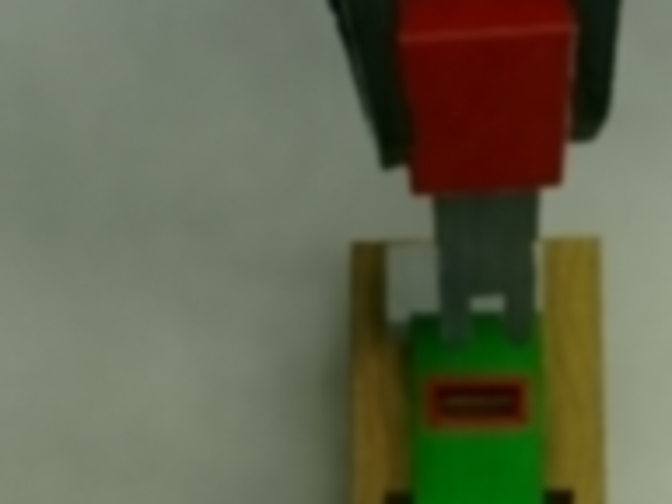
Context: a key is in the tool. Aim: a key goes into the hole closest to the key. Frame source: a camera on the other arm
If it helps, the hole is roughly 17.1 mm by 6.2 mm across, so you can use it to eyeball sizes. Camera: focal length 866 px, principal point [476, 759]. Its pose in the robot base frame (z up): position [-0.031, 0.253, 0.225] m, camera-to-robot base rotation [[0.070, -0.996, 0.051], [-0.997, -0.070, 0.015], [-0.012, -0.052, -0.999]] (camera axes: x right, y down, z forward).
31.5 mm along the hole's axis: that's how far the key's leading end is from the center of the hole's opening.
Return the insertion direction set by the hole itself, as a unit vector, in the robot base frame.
[0.00, 0.00, -1.00]
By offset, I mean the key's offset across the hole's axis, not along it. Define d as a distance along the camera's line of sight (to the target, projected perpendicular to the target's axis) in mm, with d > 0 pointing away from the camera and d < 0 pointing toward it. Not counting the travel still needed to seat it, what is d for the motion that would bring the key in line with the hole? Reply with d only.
5
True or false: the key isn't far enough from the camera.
True
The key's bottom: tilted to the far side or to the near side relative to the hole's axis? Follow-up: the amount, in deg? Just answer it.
near side, 17°
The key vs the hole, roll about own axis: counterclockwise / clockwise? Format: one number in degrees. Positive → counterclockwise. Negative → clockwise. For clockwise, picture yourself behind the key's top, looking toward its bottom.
3
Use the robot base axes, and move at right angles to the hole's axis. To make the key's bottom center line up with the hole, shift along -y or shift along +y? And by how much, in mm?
+y, 2 mm
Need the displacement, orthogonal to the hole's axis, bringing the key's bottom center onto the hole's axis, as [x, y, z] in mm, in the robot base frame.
[4.4, 2.5, 0.0]
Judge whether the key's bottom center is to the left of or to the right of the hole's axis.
right
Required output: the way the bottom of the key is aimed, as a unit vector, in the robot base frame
[-0.29, -0.03, -0.96]
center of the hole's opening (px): [477, 402]
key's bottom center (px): [487, 345]
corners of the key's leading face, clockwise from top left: [446, 340], [527, 335], [528, 349], [447, 355]
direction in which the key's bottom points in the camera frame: [0.02, 0.34, 0.94]
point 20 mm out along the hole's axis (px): [476, 354]
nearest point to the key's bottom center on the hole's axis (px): [475, 320]
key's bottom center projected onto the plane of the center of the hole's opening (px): [487, 423]
